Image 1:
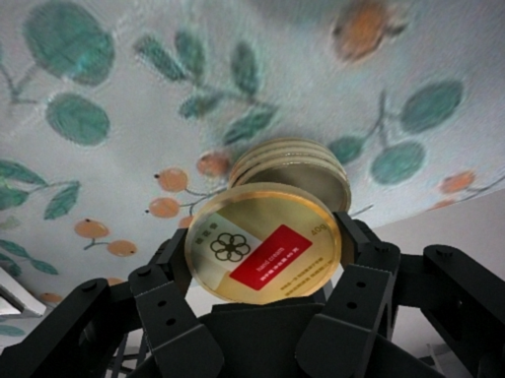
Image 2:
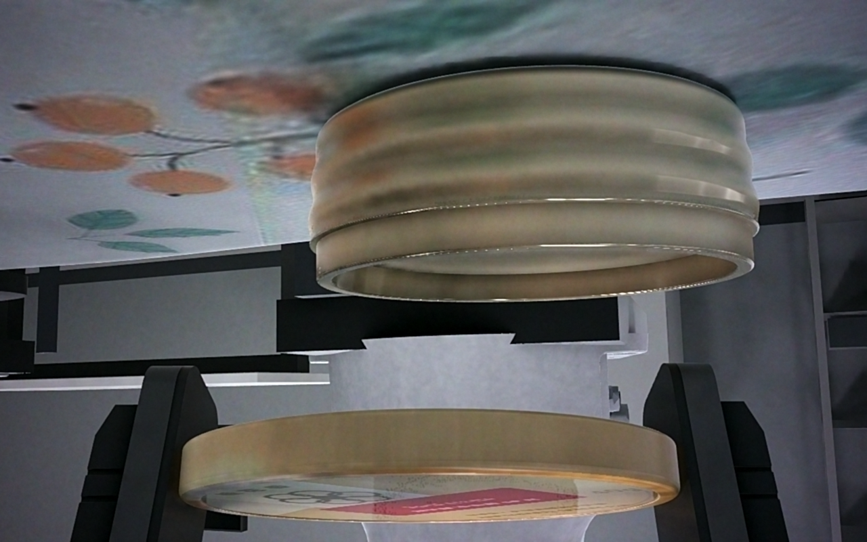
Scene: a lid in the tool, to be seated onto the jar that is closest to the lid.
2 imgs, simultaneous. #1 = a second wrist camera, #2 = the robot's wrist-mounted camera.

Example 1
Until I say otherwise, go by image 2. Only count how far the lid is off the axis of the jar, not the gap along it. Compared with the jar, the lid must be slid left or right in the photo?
Right
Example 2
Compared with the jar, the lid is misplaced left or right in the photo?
Left
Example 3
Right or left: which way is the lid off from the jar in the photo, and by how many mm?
Left, 17.0 mm
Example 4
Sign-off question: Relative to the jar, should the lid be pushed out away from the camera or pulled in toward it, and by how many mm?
Out away from the camera, 8.4 mm
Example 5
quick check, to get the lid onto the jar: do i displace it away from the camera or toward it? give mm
away from the camera, 8.4 mm
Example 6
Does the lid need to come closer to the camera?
No.
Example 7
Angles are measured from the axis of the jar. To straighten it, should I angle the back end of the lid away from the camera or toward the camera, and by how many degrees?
Away from the camera, 13 degrees
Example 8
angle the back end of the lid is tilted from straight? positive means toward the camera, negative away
+13°
